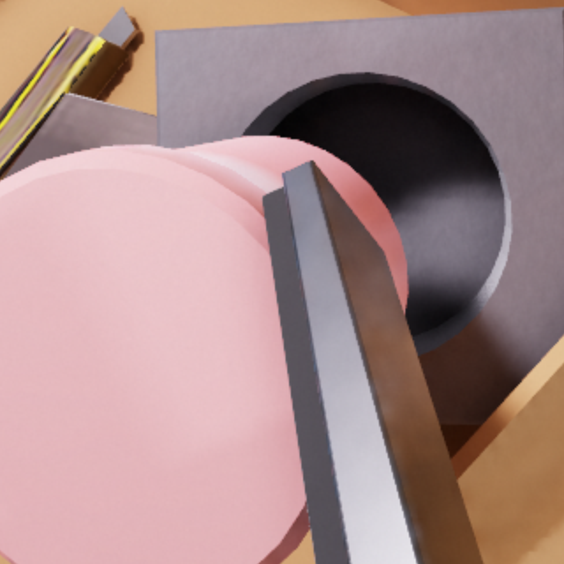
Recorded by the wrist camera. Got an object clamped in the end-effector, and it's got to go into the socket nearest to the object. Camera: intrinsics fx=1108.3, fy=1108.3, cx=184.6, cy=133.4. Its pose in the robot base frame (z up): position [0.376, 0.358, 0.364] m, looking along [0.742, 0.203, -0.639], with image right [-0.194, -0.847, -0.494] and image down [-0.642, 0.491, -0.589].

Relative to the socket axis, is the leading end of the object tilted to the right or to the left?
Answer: Right
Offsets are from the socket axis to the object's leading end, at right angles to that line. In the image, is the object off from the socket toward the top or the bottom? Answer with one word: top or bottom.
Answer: bottom
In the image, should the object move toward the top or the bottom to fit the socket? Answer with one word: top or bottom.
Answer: top
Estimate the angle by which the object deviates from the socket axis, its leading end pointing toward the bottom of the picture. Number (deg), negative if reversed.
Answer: -5
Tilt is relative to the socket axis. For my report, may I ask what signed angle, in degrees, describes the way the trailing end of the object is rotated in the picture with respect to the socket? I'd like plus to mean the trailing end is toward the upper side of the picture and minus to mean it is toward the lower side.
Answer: -5°
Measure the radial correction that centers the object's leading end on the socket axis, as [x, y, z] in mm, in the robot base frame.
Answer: [1.0, -19.9, 0.7]
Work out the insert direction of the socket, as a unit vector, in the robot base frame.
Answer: [0.66, 0.01, -0.75]
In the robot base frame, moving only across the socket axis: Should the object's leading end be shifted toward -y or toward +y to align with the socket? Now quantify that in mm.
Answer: -y, 19.9 mm
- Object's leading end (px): [265, 276]
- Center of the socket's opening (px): [359, 218]
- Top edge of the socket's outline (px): [359, 72]
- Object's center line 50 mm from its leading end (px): [171, 343]
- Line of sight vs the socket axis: 6°
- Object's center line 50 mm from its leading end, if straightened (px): [204, 312]
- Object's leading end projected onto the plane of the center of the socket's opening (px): [269, 274]
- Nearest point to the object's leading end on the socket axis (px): [357, 219]
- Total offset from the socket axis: 19.9 mm
